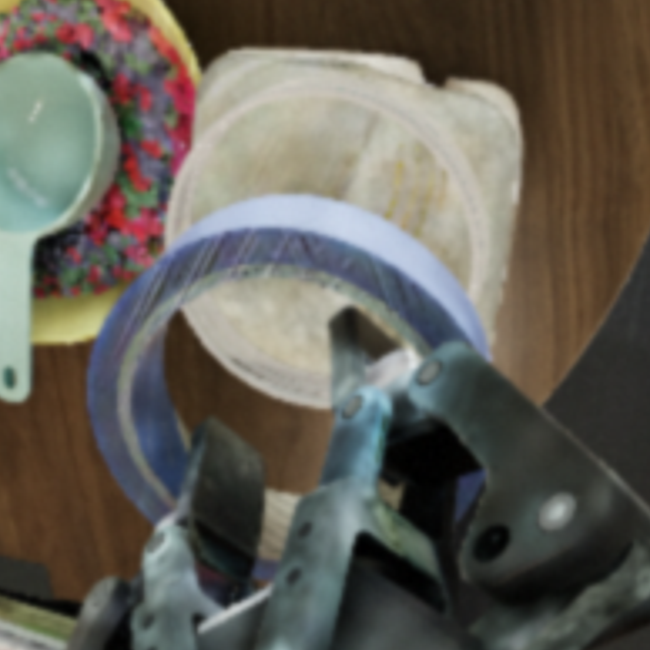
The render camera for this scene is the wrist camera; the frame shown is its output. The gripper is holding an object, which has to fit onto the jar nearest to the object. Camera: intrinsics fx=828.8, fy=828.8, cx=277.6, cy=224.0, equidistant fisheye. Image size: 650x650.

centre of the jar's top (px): [315, 255]
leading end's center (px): [300, 377]
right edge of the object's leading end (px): [490, 387]
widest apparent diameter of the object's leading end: 371 px
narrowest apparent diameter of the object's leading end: 324 px
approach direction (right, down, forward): [0.28, -0.20, 0.94]
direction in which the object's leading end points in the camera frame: [0.19, -0.30, 0.94]
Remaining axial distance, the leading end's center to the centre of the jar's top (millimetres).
Hard to tell at this size: about 2 to 25 mm. A closer look would help.
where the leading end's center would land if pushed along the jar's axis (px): [312, 360]
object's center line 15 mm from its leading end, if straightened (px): [284, 400]
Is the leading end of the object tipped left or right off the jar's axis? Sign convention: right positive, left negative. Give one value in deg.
-5.2
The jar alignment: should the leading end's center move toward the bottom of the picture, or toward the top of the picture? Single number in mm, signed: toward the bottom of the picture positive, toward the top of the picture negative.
-29.7
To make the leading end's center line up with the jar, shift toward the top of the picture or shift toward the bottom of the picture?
up
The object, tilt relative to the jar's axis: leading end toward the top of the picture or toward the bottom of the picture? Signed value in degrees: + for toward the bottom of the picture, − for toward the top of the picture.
-5.6
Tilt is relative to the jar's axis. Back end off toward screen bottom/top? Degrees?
Toward screen bottom, 5.6°
